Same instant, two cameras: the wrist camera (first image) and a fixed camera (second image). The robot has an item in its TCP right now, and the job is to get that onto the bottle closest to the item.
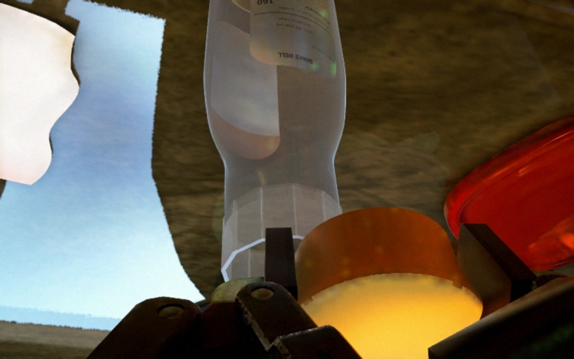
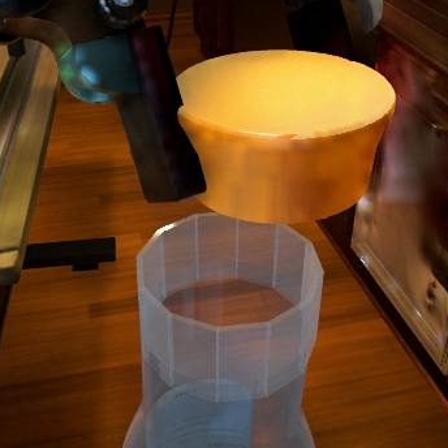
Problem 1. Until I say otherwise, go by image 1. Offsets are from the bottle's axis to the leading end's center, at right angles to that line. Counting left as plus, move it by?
26 mm
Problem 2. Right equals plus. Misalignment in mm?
26 mm
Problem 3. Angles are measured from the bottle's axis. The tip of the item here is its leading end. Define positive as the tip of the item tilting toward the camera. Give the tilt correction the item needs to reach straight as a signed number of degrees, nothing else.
3
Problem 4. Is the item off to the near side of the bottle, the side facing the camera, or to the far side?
near
